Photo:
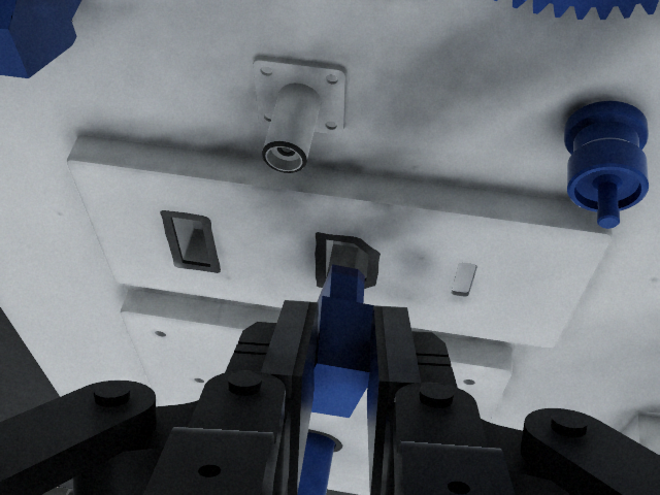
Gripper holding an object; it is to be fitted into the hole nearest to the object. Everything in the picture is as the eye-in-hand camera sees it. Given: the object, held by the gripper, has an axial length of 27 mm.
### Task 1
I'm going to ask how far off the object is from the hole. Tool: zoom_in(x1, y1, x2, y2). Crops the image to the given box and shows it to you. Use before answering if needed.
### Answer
zoom_in(270, 130, 500, 360)
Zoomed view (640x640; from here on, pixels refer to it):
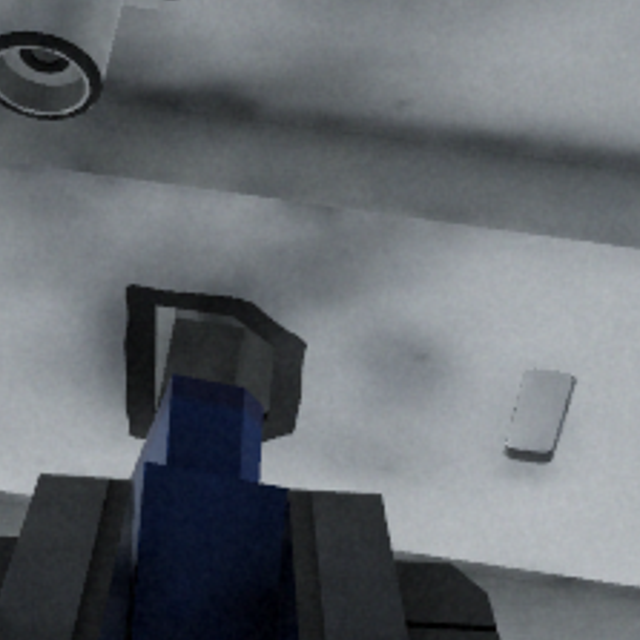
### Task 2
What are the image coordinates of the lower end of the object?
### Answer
(196, 440)
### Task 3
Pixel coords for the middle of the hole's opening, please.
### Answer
(212, 376)
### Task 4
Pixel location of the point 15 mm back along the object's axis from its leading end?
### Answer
(185, 597)
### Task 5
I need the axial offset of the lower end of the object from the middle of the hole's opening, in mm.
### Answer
6.6 mm
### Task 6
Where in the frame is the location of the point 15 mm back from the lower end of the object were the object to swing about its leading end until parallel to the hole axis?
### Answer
(165, 601)
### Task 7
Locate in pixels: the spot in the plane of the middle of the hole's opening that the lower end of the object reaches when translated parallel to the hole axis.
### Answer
(208, 373)
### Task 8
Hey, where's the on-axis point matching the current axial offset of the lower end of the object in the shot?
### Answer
(199, 443)
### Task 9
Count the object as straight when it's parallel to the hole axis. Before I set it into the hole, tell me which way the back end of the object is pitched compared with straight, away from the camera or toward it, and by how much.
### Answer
Toward the camera by 4°
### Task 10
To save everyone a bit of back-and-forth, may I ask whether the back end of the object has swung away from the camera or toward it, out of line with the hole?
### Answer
Toward
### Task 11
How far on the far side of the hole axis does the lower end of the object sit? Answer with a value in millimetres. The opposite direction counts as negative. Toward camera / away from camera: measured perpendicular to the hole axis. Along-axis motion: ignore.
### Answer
-0.3
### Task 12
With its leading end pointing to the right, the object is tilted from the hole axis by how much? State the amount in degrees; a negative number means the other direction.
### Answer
-6
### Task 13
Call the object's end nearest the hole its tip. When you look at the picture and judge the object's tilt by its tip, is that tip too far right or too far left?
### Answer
The tip is too far left.
